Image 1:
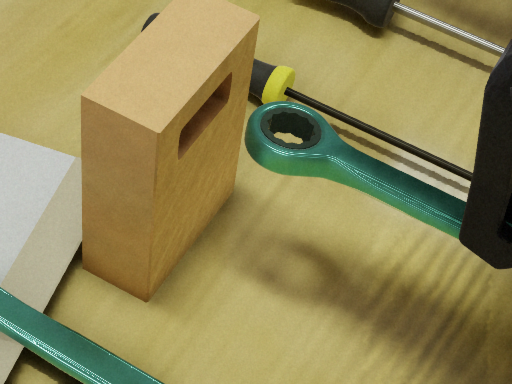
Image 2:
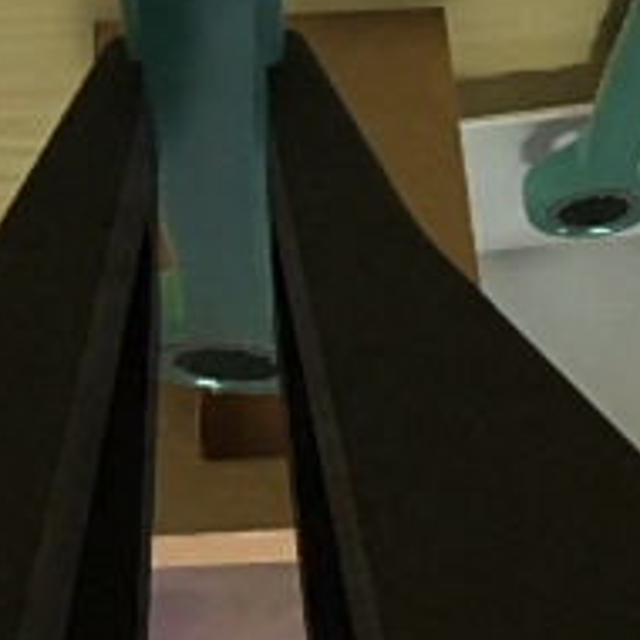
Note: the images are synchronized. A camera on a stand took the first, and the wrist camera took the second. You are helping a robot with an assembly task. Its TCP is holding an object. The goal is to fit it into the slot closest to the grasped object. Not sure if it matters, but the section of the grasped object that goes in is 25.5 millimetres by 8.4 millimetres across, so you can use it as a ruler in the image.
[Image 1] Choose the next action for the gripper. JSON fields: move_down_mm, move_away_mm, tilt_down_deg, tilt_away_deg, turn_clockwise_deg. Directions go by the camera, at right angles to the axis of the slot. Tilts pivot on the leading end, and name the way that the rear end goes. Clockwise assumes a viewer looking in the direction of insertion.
{"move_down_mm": 4.6, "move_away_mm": -9.4, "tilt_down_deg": 0, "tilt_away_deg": 0, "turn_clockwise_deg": -8}
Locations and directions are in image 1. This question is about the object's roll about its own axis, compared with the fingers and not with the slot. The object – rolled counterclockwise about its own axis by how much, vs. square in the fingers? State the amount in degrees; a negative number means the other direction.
-8
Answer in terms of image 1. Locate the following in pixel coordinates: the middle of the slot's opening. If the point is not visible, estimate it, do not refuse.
[205, 115]
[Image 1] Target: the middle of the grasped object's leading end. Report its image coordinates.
[250, 119]
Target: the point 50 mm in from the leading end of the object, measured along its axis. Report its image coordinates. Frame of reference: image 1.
[403, 193]
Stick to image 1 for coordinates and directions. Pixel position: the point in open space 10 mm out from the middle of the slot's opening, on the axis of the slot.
[235, 129]
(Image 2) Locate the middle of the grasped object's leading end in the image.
[232, 363]
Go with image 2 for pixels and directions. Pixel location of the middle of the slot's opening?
[304, 409]
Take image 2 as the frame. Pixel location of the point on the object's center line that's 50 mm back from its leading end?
[220, 222]
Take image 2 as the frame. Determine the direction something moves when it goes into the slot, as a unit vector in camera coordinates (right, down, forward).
[0.01, 0.47, 0.88]
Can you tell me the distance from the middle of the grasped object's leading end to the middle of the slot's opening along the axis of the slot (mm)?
10 mm
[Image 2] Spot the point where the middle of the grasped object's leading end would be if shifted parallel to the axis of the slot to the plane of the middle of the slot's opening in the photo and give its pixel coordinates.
[233, 383]
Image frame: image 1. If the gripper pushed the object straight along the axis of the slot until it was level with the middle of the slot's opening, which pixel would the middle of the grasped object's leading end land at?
[220, 105]
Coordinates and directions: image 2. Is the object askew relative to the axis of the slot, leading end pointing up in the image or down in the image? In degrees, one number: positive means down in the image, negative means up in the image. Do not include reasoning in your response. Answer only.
0
